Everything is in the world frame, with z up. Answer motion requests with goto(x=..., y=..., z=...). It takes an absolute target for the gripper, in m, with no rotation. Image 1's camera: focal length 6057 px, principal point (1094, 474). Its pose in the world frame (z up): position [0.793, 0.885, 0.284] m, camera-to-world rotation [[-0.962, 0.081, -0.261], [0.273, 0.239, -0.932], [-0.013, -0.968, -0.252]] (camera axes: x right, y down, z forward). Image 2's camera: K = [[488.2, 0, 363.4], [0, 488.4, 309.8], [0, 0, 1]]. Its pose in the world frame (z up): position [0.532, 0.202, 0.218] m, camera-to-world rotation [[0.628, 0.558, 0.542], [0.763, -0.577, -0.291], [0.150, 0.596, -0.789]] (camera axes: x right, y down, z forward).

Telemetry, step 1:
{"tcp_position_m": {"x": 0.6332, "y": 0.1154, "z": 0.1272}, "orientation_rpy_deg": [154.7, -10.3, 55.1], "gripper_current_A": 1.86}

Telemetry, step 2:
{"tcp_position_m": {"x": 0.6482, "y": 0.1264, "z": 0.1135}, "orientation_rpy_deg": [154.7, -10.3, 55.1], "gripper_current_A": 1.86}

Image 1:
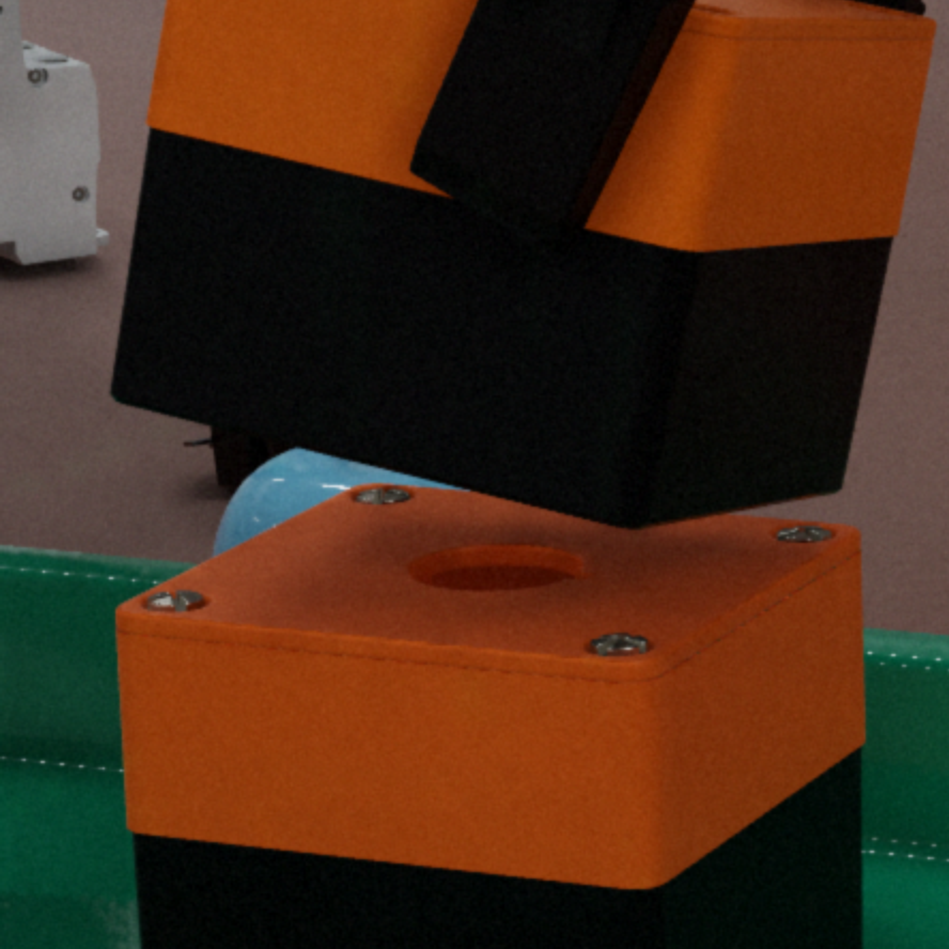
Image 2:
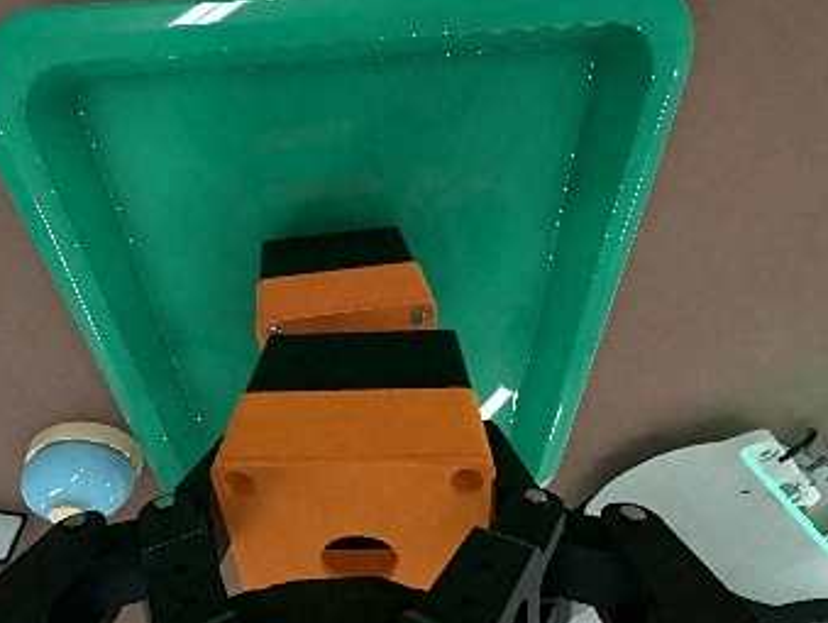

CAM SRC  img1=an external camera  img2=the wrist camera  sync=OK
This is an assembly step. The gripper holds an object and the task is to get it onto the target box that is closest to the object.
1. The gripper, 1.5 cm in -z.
goto(x=0.6482, y=0.1264, z=0.0985)
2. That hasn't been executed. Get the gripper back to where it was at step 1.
goto(x=0.6332, y=0.1154, z=0.1272)
